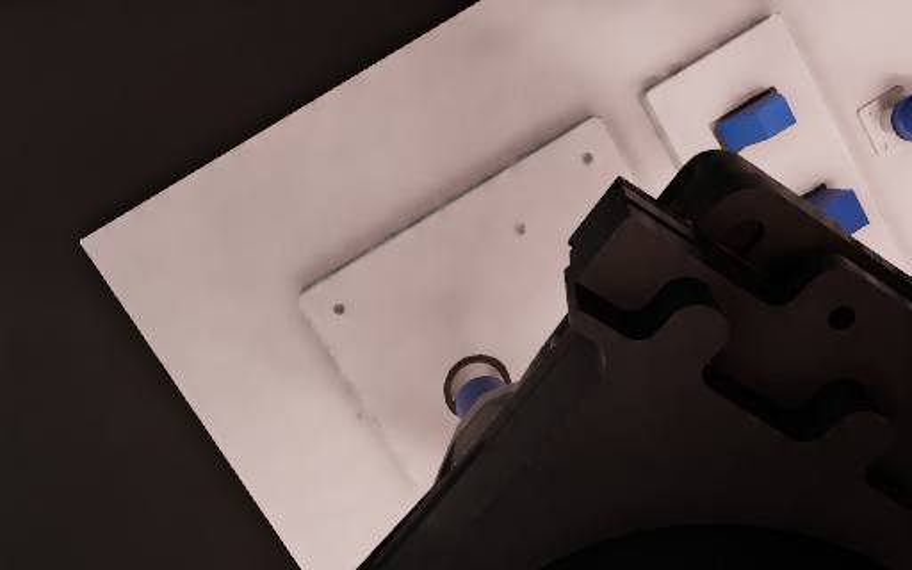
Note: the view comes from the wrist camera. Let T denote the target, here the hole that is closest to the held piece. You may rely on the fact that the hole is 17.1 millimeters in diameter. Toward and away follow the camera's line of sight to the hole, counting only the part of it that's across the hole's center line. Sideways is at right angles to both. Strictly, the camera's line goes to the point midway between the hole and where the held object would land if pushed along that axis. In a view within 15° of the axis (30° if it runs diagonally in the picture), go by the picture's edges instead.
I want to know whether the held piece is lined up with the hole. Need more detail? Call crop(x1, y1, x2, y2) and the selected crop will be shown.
crop(380, 290, 560, 470)
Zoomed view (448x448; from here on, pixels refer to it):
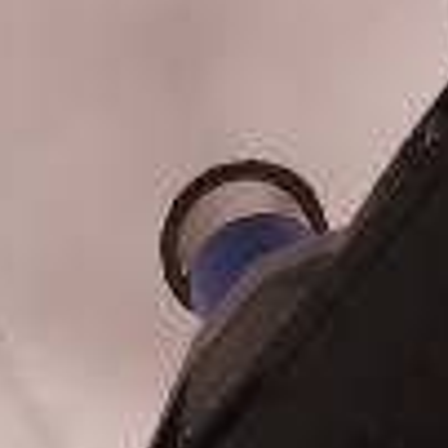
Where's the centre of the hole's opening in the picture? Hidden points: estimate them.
(245, 246)
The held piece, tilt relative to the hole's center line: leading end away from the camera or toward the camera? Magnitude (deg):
Unclear from this view: somewhere between 9.0° toward and 21.0° away. I'd look again from closer, or from another side.
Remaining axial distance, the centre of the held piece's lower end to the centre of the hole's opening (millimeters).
31.8 mm
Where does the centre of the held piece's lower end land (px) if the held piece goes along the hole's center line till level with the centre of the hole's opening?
(228, 216)
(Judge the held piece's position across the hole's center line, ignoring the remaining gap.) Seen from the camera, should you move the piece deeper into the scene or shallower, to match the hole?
Deeper
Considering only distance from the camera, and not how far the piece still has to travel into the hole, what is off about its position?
It is too close to the camera
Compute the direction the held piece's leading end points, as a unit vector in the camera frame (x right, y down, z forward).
[-0.12, -0.18, 0.98]
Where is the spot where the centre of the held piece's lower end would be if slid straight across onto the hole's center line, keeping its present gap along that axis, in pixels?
(280, 314)
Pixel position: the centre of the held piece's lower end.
(261, 281)
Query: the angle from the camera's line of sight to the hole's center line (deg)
15.7
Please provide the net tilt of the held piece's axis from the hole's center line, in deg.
4.0
